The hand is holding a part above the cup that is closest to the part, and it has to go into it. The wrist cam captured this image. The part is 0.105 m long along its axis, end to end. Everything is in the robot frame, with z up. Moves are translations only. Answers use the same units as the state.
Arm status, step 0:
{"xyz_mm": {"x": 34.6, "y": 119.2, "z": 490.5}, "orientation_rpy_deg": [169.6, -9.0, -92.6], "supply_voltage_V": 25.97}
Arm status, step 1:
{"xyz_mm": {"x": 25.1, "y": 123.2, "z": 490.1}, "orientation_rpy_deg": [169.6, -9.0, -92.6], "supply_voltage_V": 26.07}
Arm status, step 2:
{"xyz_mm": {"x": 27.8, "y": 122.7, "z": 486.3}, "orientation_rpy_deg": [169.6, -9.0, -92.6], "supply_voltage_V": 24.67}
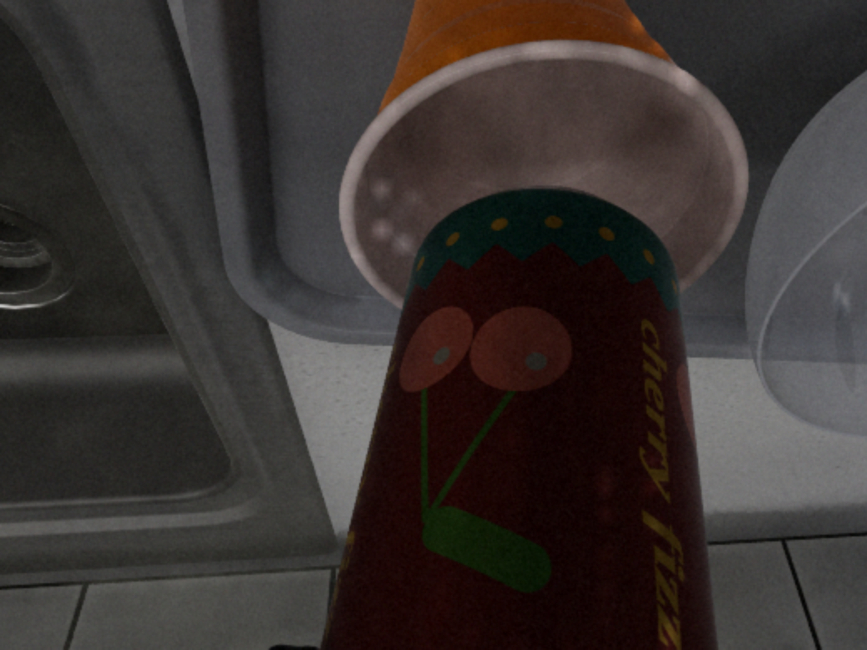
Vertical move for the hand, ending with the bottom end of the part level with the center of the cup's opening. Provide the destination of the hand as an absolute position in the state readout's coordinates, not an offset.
{"x": 27.8, "y": 122.7, "z": 479.0}
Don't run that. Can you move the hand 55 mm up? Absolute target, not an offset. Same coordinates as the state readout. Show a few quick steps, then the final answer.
Now at {"x": 27.8, "y": 122.7, "z": 486.3}
Move by {"x": 0.0, "y": 0.0, "z": 55.0}
x: 27.8 + 0.0 = 27.8
y: 122.7 + 0.0 = 122.7
z: 486.3 + 55.0 = 541.3
Answer: {"x": 27.8, "y": 122.7, "z": 541.3}
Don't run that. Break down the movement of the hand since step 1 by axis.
{"x": 2.7, "y": -0.5, "z": -3.8}
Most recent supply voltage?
24.67 V
